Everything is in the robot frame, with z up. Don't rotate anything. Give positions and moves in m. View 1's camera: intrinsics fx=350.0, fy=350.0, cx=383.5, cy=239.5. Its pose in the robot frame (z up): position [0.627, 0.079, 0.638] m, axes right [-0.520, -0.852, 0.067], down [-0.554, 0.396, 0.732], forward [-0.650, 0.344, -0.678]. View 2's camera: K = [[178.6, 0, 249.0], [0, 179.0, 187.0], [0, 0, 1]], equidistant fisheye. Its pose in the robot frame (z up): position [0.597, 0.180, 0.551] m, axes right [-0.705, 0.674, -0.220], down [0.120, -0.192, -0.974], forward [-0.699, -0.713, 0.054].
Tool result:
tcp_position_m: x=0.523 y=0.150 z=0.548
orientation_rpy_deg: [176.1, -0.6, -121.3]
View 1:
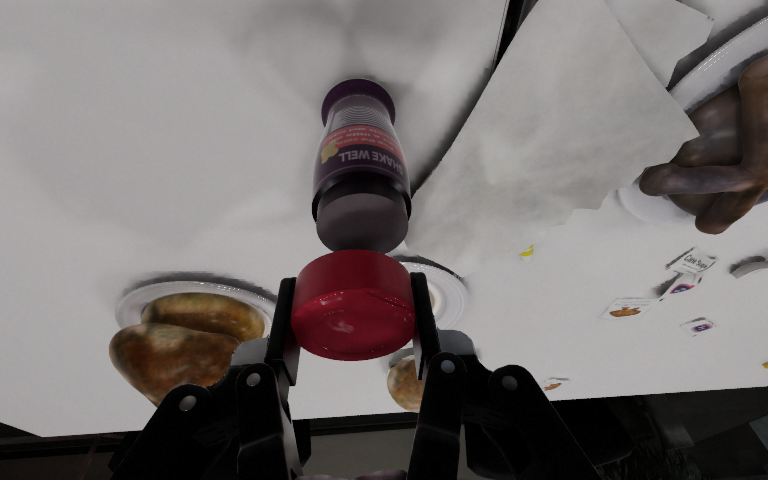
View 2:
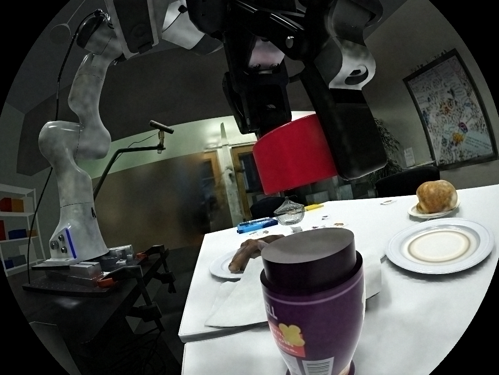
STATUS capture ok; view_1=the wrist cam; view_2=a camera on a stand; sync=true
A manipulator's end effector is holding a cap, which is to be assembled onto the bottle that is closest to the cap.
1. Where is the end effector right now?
x=0.523 y=0.150 z=0.548
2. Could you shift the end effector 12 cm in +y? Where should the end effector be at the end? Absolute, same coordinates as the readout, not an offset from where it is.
x=0.523 y=0.270 z=0.548
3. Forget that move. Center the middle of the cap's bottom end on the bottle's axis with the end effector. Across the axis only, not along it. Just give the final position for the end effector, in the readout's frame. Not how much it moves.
x=0.529 y=0.141 z=0.548
